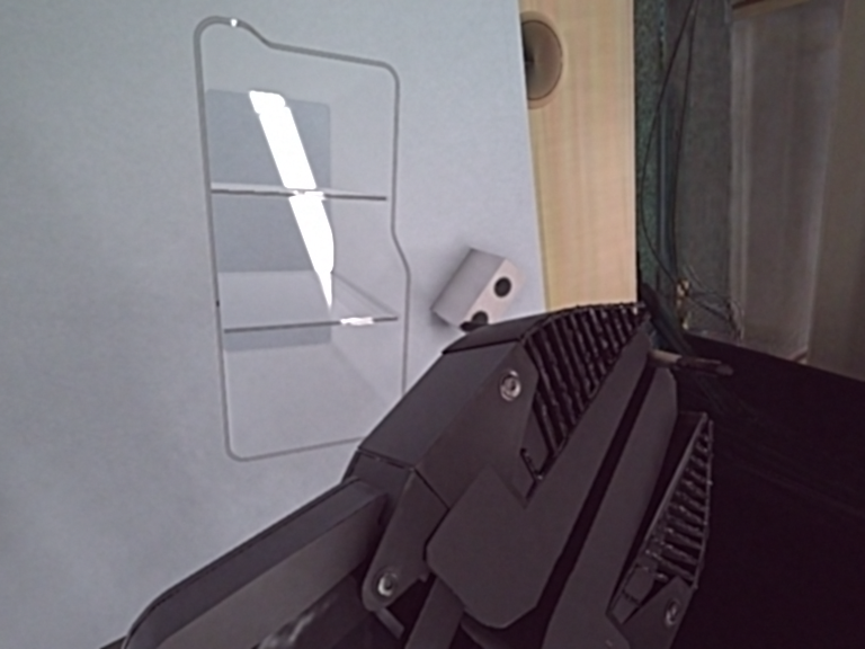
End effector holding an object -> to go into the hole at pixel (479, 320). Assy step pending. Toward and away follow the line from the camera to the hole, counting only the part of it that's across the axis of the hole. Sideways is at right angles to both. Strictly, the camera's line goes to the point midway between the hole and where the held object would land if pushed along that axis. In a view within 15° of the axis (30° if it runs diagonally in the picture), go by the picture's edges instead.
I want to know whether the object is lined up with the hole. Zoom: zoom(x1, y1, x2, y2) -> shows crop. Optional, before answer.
zoom(400, 250, 520, 370)
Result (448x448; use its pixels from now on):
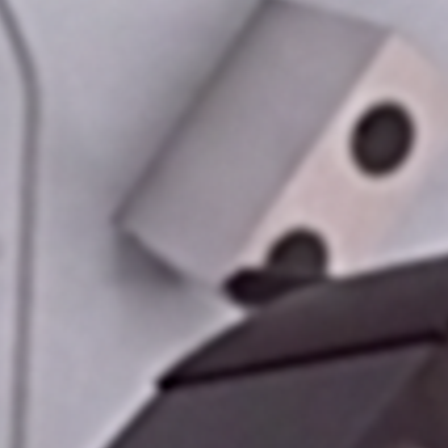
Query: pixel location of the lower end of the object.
[237, 284]
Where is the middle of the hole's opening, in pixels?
[296, 264]
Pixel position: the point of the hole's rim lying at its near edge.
[270, 250]
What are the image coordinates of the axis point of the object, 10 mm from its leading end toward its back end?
[266, 289]
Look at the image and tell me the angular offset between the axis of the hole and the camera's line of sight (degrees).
35°
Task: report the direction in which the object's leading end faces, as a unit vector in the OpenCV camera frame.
[-0.34, -0.07, 0.94]
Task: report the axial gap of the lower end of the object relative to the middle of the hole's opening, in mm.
1 mm
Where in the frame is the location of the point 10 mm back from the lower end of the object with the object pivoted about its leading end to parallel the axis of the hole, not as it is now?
[272, 305]
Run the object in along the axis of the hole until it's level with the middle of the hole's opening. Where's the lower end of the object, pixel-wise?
[235, 283]
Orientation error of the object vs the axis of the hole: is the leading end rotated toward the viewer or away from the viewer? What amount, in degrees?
Away, 11°
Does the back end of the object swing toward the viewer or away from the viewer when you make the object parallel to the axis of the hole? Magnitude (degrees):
Away, 11°
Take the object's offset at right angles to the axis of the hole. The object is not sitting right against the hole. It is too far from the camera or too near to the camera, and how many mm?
Too near to the camera, by 8 mm.
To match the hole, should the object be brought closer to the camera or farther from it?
Farther
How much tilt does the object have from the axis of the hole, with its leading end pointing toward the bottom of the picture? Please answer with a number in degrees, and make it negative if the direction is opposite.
+9
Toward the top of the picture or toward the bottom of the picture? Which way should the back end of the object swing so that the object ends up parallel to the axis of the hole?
Down
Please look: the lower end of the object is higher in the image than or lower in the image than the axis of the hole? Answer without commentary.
Lower
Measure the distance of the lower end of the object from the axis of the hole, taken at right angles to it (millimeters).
10 mm
